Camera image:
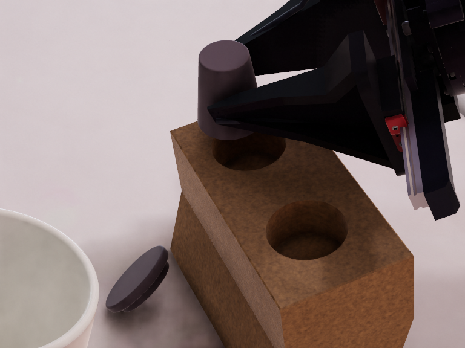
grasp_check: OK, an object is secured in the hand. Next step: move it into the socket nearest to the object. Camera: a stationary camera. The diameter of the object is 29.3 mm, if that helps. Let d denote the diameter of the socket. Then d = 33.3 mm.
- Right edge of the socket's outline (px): (286, 139)
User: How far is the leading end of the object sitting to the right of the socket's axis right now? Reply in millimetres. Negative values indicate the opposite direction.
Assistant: -6
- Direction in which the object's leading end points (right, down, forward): [0.08, 0.71, 0.69]
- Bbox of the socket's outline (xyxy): [211, 119, 286, 170]
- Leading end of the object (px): (230, 117)
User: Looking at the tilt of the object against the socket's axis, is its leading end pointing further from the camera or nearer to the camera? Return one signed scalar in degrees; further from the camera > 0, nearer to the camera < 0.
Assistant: 0
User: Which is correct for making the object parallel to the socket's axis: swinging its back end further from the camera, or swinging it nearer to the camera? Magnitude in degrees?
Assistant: 0°
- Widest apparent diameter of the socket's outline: 76 px
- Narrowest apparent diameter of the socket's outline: 51 px
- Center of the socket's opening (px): (248, 144)
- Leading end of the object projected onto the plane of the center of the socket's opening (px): (233, 135)
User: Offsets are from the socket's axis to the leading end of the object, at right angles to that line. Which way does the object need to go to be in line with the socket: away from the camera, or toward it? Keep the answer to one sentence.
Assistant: It needs to go toward the camera.
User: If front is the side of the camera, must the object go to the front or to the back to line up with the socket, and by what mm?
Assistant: To the front, 7 mm.
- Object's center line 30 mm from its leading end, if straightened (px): (223, 64)
